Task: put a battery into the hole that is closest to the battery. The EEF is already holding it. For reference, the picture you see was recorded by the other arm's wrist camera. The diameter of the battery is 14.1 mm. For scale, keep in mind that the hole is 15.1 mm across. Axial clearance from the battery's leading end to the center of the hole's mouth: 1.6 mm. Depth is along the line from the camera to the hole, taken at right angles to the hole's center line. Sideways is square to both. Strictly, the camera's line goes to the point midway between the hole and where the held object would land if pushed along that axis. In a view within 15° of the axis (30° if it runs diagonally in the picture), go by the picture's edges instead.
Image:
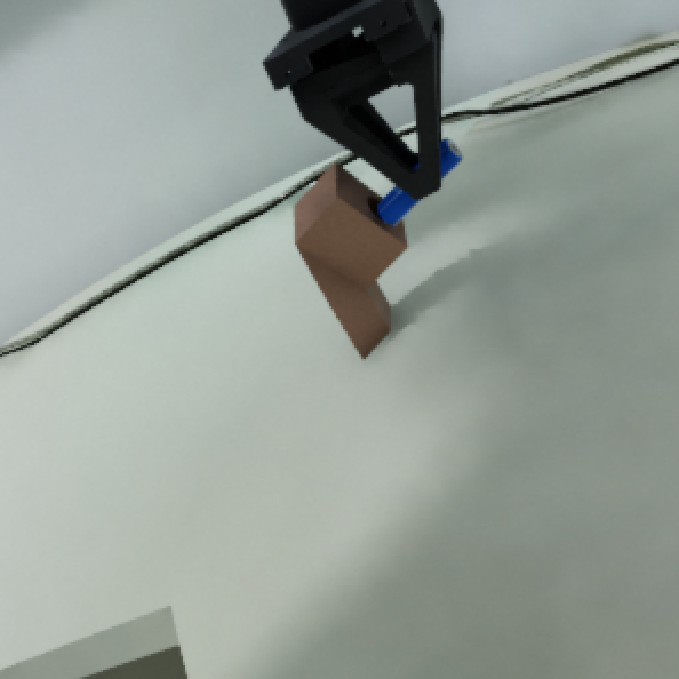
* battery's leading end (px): [385, 216]
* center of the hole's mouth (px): [377, 208]
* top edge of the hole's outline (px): [367, 197]
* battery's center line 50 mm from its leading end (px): [455, 147]
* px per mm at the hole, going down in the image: 1.9
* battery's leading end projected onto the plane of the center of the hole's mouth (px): [383, 218]
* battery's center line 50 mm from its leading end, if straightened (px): [455, 148]

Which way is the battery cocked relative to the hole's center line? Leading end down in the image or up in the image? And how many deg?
down, 0.5°
